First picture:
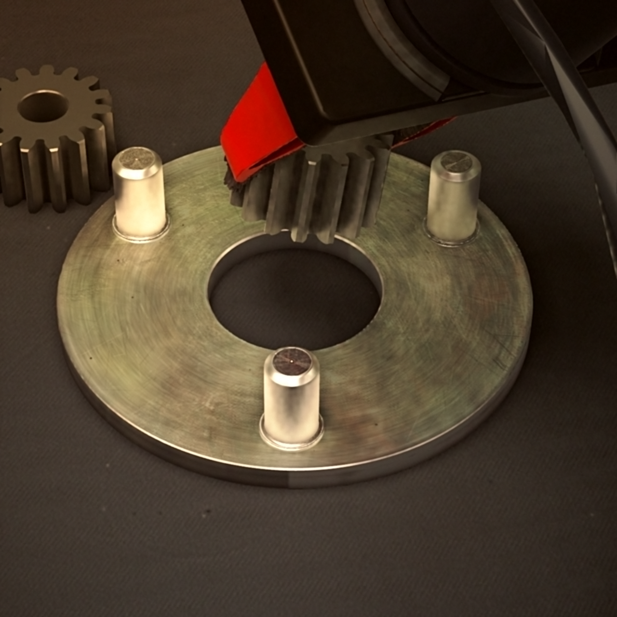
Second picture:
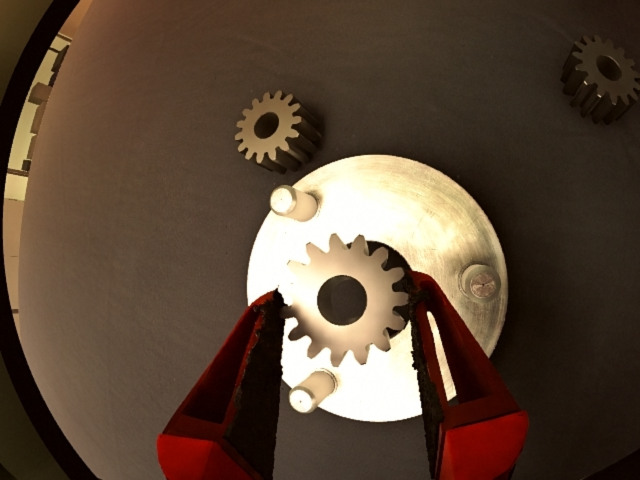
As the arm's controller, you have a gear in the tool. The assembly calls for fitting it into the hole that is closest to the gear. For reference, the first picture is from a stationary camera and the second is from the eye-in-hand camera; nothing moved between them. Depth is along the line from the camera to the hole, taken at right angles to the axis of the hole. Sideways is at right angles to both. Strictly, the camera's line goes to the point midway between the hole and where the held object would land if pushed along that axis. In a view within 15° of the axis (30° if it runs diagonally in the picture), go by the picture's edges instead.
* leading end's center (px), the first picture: (302, 202)
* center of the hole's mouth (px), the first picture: (295, 287)
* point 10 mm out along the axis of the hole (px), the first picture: (295, 262)
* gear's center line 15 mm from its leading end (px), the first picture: (311, 156)
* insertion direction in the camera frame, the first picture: [-0.01, 0.71, 0.70]
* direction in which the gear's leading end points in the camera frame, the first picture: [-0.15, 0.81, 0.57]
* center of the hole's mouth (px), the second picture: (364, 293)
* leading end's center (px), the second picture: (350, 298)
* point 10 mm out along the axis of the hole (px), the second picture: (358, 295)
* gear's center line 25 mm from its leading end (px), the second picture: (341, 300)
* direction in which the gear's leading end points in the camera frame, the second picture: [0.20, 0.16, 0.97]
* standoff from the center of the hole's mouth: 31.1 mm
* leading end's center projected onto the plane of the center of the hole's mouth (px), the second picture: (369, 291)
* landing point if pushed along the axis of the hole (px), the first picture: (302, 283)

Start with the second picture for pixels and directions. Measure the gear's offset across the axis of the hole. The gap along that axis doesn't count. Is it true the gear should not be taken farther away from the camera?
No

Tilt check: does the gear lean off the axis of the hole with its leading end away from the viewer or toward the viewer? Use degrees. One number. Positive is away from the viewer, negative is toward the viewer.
+13

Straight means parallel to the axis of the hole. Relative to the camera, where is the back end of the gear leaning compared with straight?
Toward the camera
